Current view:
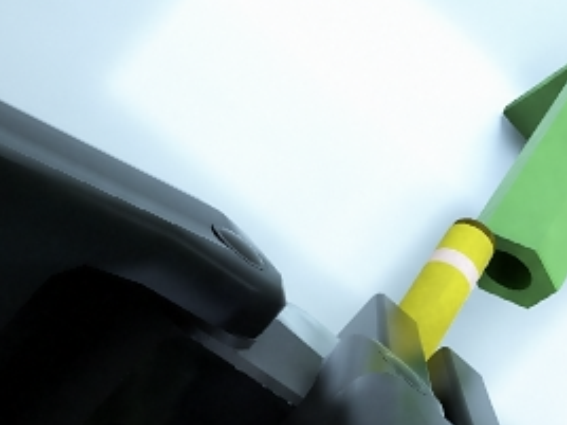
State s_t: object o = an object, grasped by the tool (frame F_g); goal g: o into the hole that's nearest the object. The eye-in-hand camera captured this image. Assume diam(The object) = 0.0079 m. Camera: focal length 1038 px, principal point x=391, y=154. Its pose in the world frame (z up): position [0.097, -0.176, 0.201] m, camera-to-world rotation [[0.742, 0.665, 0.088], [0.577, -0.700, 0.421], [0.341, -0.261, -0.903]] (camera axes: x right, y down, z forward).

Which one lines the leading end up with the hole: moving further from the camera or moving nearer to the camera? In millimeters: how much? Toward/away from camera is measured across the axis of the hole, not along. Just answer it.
6.7 mm further

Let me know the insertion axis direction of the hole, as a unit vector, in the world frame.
[0.00, 0.98, -0.22]

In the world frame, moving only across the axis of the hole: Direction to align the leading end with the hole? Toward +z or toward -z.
-z

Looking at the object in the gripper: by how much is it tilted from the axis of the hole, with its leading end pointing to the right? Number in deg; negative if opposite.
-1

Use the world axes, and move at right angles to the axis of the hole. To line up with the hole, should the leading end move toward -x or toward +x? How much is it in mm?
8.7 mm +x

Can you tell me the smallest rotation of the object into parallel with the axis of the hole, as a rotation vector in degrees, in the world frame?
[4, 0, 0]

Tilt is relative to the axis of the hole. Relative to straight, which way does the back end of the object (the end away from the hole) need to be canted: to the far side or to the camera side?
Far side

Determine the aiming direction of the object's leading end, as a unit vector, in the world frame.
[0.00, 0.96, -0.29]

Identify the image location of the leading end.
x=474, y=235

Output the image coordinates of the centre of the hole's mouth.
x=506, y=270

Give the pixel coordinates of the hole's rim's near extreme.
x=515, y=256

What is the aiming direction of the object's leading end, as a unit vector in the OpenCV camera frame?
[0.46, -0.59, 0.66]

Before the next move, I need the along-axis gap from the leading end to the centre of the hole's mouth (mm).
2.4

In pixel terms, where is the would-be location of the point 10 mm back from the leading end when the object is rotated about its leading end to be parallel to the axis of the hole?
x=445, y=280

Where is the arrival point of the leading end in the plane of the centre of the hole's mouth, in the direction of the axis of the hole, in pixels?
x=481, y=224

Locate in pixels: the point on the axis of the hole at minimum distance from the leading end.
x=500, y=280
